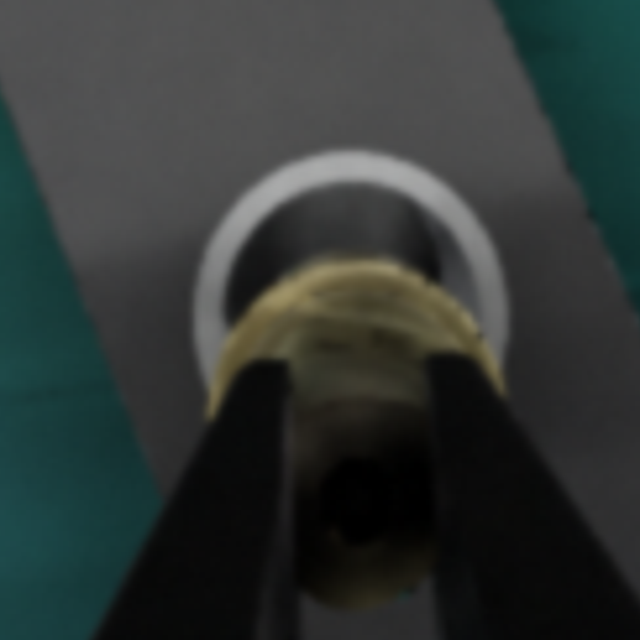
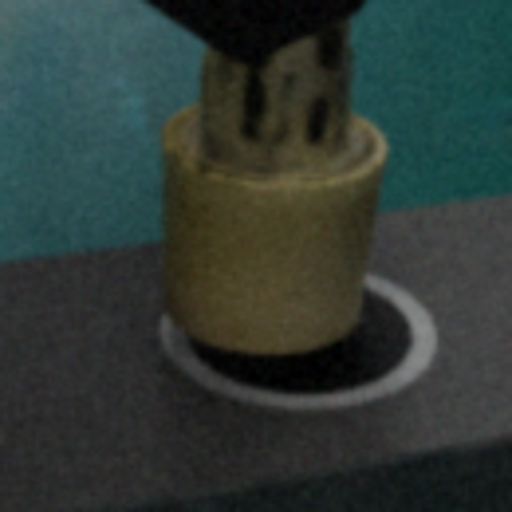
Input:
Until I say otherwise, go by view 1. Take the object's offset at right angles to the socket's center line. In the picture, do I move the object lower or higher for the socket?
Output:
Move it higher in the picture.

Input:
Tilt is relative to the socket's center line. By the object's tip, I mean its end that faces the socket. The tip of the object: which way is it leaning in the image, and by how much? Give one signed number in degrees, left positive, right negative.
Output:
-5°

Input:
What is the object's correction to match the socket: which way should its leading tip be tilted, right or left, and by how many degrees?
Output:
Left, 5 degrees

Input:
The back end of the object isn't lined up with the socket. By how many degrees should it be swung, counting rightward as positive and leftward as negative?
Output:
+5°
